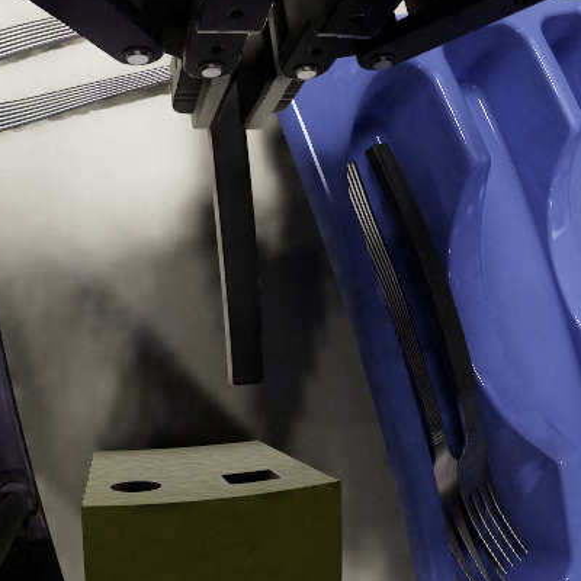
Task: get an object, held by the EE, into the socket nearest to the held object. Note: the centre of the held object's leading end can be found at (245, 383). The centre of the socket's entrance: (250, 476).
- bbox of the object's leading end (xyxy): [228, 381, 264, 386]
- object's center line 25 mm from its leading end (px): (240, 295)
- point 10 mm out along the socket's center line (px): (249, 441)
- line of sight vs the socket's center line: 77°
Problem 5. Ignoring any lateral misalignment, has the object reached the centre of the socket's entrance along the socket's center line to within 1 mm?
no
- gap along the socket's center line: 25.9 mm
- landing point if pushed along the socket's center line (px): (250, 473)
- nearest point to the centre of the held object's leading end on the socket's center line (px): (246, 384)
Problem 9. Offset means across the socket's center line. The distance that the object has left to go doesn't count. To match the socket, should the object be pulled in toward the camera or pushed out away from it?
Pulled in
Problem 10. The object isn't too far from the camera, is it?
Yes, it is.
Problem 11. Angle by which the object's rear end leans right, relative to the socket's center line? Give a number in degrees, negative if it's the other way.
0
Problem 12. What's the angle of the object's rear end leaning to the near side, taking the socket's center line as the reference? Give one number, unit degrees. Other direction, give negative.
1
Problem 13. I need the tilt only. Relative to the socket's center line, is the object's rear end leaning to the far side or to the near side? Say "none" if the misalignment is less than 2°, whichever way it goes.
none
